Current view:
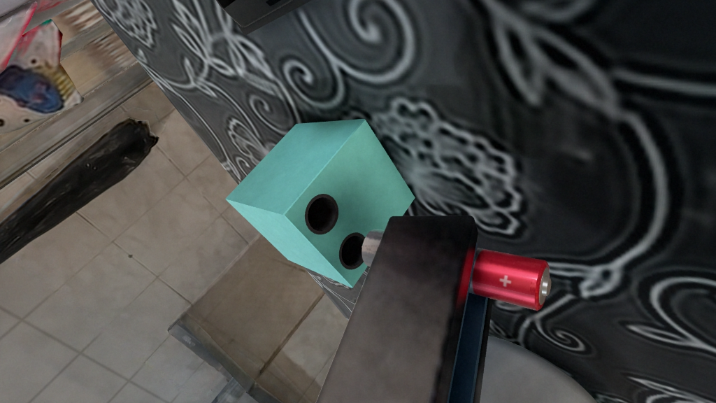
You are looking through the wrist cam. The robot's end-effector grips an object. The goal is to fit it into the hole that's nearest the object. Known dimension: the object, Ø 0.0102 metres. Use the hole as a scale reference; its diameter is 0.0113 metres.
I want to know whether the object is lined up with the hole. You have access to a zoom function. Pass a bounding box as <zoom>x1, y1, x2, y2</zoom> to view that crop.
<zoom>210, 110, 490, 390</zoom>
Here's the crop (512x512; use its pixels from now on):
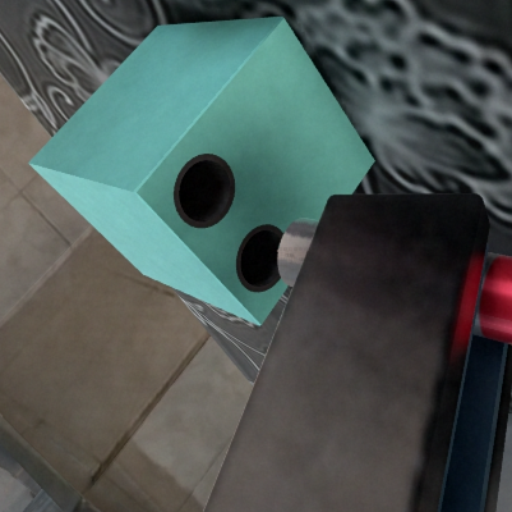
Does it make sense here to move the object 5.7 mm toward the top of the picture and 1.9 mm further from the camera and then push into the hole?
No. Tilt the object's rear end 3° toward the bottom of the picture and 11° nearer to the camera, pivoting on its leading end. Then make that move, and slide it straight in.
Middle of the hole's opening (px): (205, 191)
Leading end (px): (295, 251)
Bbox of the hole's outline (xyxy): [179, 160, 230, 222]
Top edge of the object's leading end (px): (302, 217)
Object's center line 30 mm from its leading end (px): (493, 295)
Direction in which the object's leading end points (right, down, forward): [-0.79, -0.11, 0.61]
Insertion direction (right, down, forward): [-0.65, -0.11, 0.75]
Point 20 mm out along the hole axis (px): (278, 208)
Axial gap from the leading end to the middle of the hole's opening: 28.0 mm
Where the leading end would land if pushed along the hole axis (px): (188, 219)
